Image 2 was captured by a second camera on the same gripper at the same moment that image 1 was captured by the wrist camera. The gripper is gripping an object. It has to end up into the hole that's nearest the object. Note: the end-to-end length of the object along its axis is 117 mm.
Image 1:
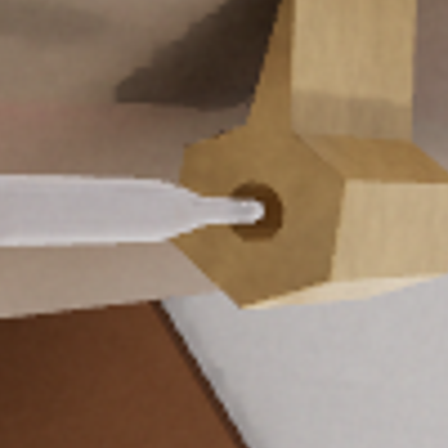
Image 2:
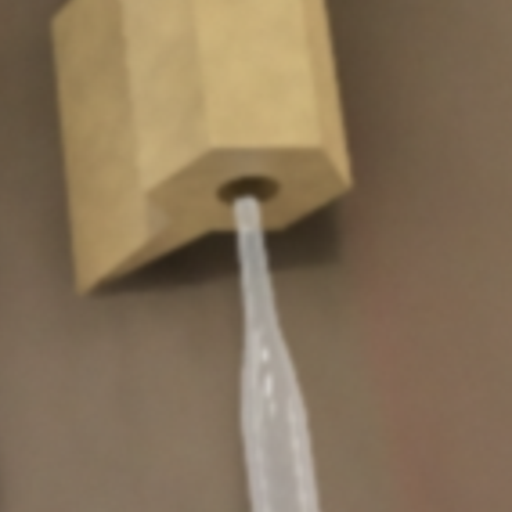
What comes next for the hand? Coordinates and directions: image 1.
It's lined up and straight, so guide it straight in.
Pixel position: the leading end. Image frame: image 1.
(253, 210)
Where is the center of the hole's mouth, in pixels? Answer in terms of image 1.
(254, 212)
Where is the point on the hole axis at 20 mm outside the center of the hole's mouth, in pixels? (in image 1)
(181, 212)
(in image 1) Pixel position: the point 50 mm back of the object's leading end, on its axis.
(46, 209)
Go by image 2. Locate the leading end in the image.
(245, 202)
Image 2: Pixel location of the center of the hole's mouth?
(248, 191)
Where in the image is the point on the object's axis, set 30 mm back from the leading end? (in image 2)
(277, 449)
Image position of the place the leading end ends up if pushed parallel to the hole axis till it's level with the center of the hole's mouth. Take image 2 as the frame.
(244, 191)
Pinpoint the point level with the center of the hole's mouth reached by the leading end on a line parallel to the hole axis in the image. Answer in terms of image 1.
(258, 210)
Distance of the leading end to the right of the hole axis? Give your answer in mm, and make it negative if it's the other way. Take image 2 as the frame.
0
